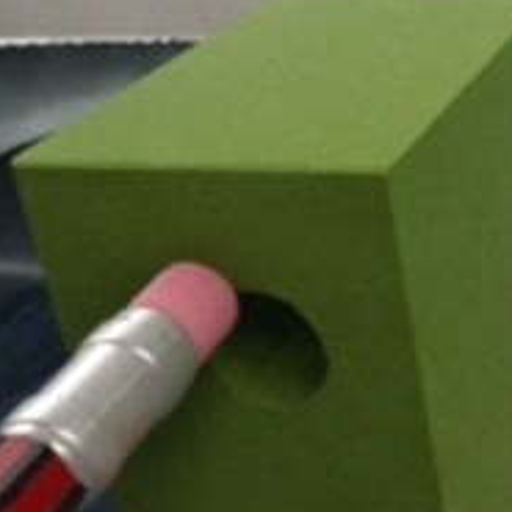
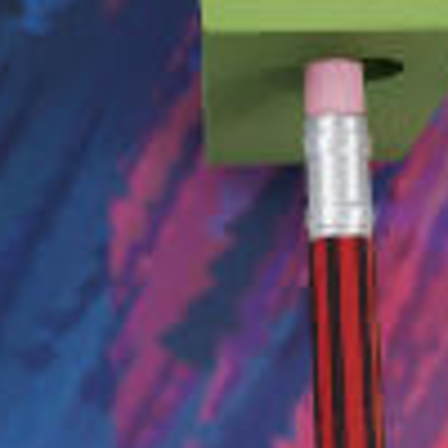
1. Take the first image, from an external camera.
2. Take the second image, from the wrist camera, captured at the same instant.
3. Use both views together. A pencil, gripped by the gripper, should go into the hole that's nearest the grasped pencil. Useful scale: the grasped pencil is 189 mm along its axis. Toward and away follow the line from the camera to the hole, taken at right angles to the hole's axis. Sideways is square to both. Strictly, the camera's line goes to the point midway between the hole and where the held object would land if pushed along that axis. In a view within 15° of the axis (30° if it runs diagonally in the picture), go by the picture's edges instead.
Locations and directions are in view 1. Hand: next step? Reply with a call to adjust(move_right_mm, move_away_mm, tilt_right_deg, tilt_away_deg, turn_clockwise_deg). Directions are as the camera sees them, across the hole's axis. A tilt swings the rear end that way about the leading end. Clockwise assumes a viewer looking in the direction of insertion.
adjust(6.9, 0.9, -2, -2, 0)
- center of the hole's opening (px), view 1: [263, 352]
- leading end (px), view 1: [202, 295]
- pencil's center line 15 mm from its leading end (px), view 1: [95, 412]
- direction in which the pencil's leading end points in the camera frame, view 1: [0.26, -0.43, 0.86]
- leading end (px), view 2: [333, 64]
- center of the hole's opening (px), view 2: [359, 69]
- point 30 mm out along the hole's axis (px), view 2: [371, 300]
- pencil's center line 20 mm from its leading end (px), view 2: [340, 222]
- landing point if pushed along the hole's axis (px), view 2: [333, 57]
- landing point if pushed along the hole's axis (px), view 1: [207, 290]
